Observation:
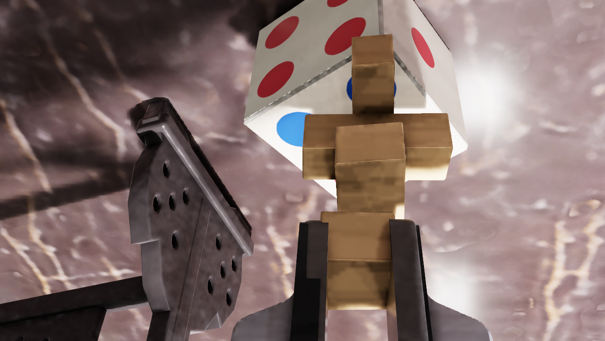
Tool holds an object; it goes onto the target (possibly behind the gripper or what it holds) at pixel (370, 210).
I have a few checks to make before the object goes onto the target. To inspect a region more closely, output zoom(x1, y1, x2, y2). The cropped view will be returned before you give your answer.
zoom(210, 90, 460, 340)
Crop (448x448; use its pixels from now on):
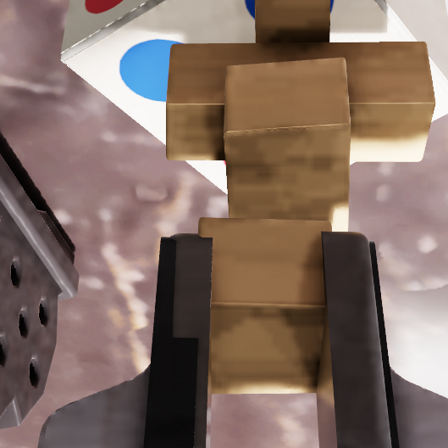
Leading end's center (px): [266, 262]
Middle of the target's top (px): [287, 215]
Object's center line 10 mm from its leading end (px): [267, 321]
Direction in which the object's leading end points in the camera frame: [0.04, -0.71, 0.71]
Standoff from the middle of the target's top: 13.6 mm
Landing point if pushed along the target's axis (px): [266, 191]
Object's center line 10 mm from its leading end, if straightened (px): [267, 321]
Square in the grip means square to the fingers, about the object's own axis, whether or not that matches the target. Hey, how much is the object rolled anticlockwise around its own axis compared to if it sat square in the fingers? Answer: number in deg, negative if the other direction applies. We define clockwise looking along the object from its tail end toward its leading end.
3
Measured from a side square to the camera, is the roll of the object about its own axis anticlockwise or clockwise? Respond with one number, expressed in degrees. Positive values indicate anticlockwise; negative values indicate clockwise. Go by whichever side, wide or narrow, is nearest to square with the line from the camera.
1
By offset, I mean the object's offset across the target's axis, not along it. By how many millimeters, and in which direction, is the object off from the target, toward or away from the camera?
5.4 mm toward the camera
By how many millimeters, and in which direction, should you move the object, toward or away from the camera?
5.4 mm away from the camera
